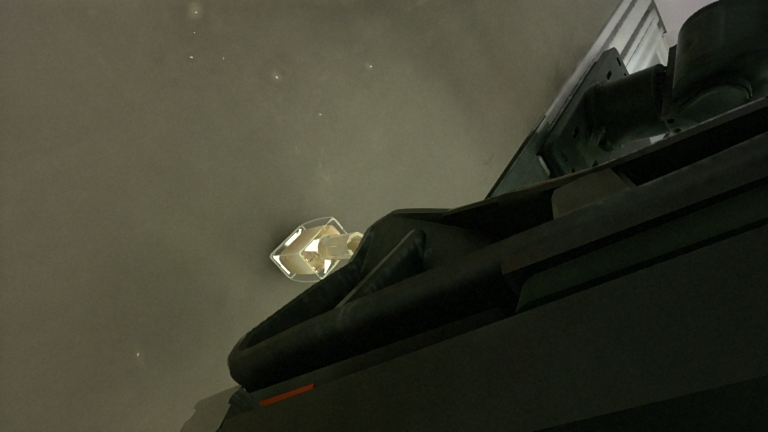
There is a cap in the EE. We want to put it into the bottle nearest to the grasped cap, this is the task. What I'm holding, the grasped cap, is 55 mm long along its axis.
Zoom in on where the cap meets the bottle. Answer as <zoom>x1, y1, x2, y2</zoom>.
<zoom>290, 180, 390, 280</zoom>
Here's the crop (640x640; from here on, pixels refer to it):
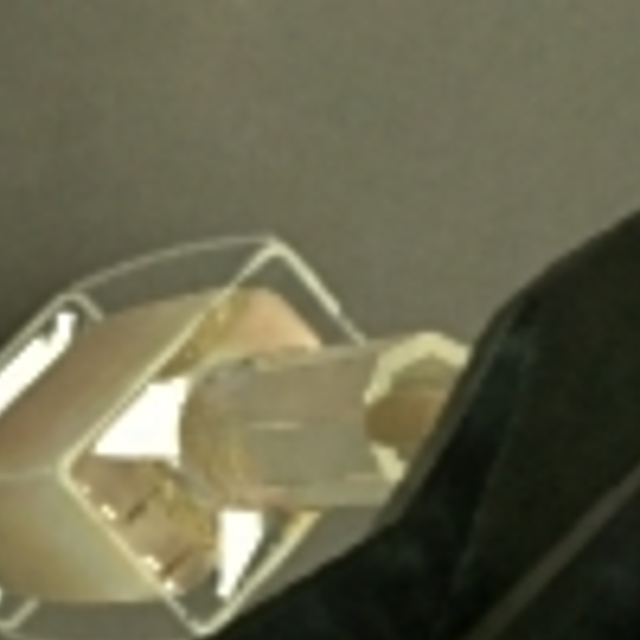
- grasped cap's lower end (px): (373, 415)
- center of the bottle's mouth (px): (433, 414)
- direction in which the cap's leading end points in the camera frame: [-0.55, 0.02, 0.84]
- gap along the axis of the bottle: 0.20 cm
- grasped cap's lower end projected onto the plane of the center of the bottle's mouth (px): (357, 417)
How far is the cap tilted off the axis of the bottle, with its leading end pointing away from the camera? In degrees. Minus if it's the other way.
+3
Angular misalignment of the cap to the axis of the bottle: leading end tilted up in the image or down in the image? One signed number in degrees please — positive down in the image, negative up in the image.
-5
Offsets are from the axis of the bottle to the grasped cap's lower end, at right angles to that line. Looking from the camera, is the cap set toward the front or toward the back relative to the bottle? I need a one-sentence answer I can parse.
It is set toward the front.
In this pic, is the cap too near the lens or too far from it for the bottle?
Too near
